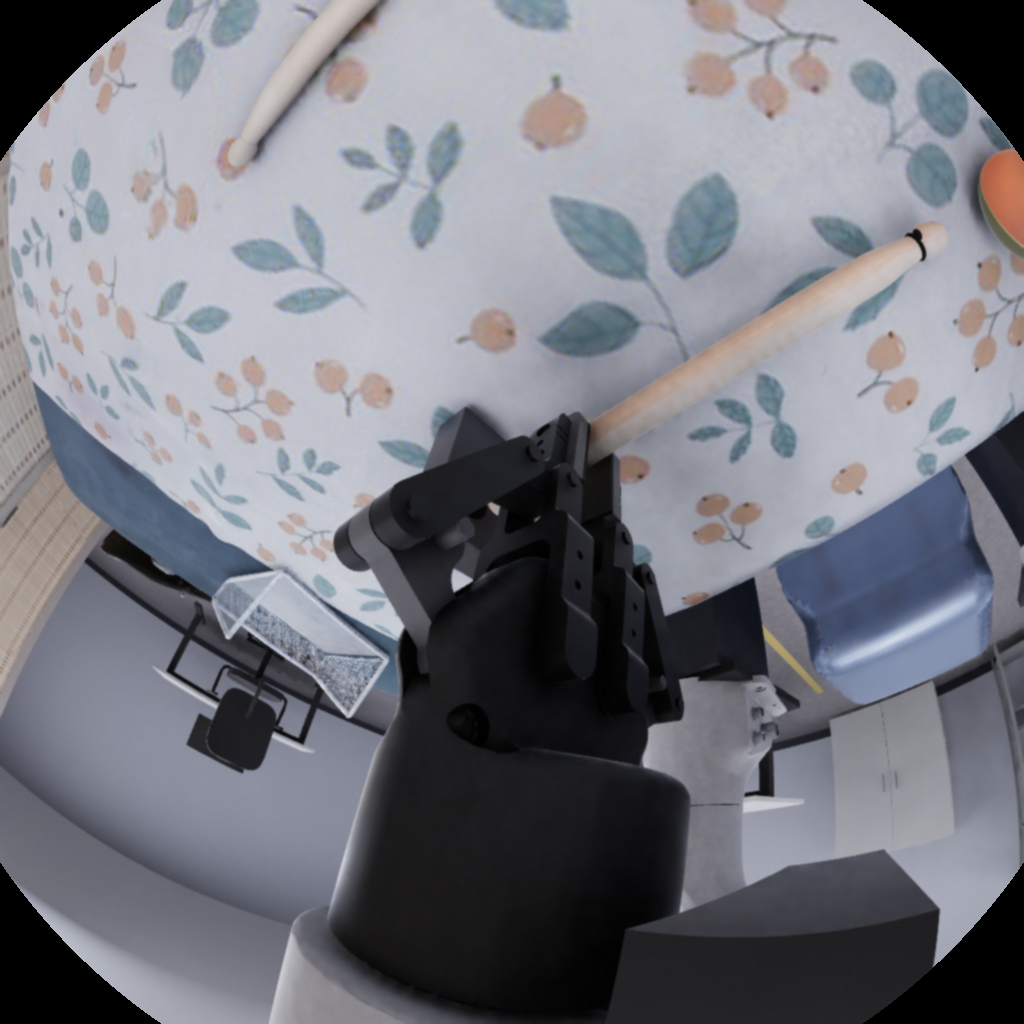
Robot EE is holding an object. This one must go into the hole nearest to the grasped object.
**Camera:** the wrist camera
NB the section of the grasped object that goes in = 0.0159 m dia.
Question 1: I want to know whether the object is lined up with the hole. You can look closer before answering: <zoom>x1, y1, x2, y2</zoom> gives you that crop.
<zoom>430, 460, 530, 560</zoom>
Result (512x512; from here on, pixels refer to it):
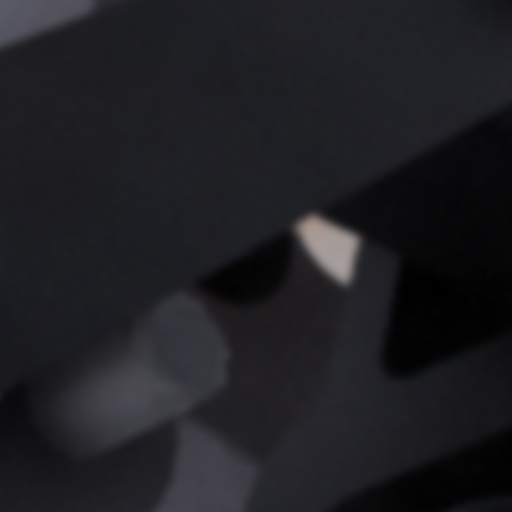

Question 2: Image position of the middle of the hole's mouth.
(221, 215)

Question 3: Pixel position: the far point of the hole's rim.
(275, 187)

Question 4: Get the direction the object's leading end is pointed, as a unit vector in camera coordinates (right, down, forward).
[-0.74, 0.45, 0.49]

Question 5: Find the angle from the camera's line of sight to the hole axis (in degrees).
50°

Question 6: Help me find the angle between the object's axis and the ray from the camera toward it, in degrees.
59°

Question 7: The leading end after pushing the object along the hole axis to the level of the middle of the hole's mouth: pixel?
(279, 255)

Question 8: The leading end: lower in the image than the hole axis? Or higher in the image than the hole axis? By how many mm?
Lower, 5.6 mm

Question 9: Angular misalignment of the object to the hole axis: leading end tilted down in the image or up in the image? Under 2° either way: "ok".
Down

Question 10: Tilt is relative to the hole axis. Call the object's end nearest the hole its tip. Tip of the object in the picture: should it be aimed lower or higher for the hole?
higher

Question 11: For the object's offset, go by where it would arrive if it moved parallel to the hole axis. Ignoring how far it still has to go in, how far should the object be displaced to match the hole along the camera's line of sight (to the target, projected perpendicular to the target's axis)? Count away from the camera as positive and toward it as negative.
-4.4 mm

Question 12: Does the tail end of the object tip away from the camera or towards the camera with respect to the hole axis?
Away
